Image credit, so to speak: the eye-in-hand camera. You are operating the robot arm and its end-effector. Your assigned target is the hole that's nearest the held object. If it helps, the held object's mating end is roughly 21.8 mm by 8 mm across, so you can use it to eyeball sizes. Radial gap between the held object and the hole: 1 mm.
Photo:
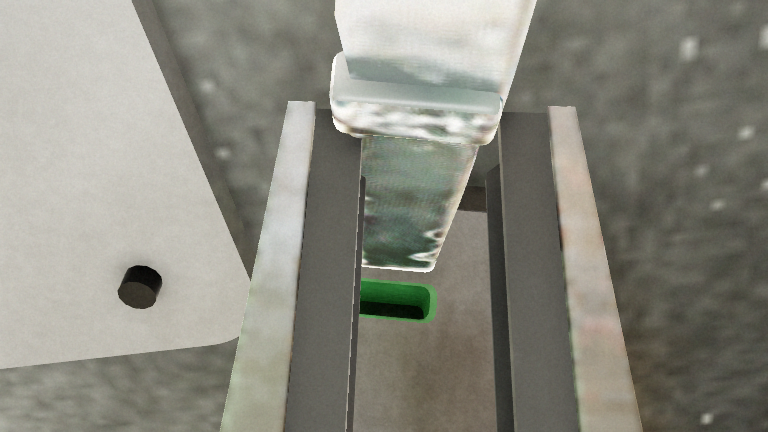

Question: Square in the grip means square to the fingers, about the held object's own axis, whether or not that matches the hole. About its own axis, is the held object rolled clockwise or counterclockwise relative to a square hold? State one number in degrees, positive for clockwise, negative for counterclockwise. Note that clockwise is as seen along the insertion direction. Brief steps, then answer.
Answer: Across its leading end, its midline runs from (356, 253) to (433, 260)
Square in the fingers, that would run from (356, 255) to (433, 258)
So it's rolled about 3° clockwise
Answer: 3

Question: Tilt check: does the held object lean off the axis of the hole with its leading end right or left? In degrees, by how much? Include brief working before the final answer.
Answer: Leading end at (395, 257)
50 mm back along its center line: (402, 199)
If it were straight, that would be at (400, 198)
The difference has a component of 2.5 px right
At about 4.85 px/mm, that's 2.5 / 4.85 = 0.5 mm
Its rear end leans asin(0.5 / 50) = 1° that way, so its leading end points left
Answer: 1 degree left

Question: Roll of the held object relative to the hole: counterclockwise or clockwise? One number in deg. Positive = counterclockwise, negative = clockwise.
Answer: 1

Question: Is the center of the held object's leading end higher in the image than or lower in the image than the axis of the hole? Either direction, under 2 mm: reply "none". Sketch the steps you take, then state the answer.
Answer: Leading end at (395, 257), hole at (390, 300)
Gap along the axis ≈ 25.1 mm
Pushed straight in, it lands at (393, 277)
Its miss has a component of 22.8 px toward the top of the picture
Scale that way ≈ 3.28 px/mm
Offset = 22.8 / 3.28 = 7.0 mm
Answer: Higher
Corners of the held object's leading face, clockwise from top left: (357, 240), (434, 247), (432, 274), (355, 267)
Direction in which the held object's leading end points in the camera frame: [-0.02, 0.29, 0.96]
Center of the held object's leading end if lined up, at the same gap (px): (391, 282)
